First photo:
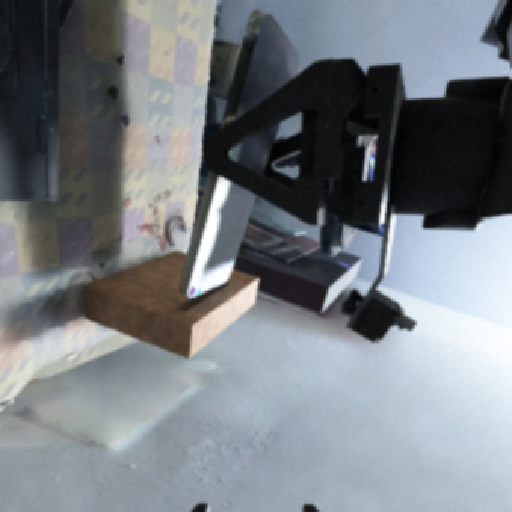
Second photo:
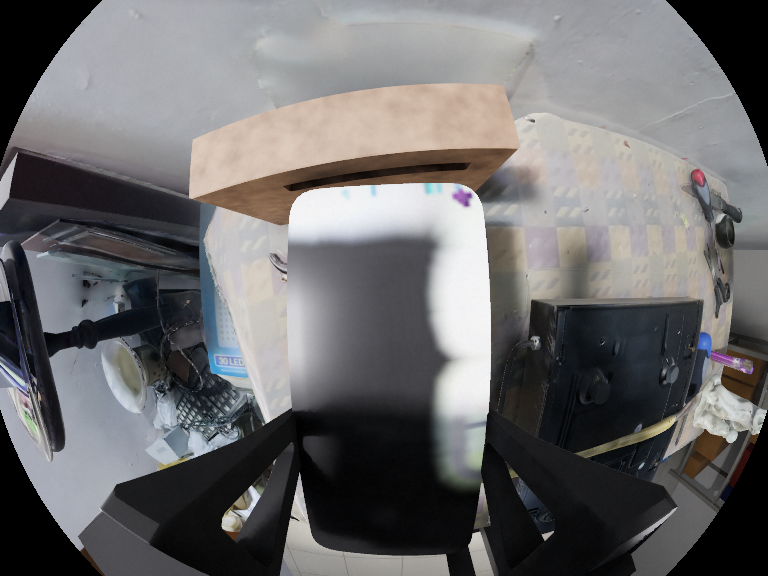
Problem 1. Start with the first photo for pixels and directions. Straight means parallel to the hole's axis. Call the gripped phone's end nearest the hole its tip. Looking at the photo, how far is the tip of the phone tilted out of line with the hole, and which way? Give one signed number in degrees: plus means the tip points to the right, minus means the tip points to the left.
-9°

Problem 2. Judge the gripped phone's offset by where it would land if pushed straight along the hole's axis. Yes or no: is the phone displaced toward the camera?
Yes

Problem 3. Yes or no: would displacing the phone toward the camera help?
No

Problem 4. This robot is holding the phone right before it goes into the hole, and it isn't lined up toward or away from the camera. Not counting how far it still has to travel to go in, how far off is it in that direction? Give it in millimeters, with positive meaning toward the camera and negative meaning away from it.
+2.6 mm
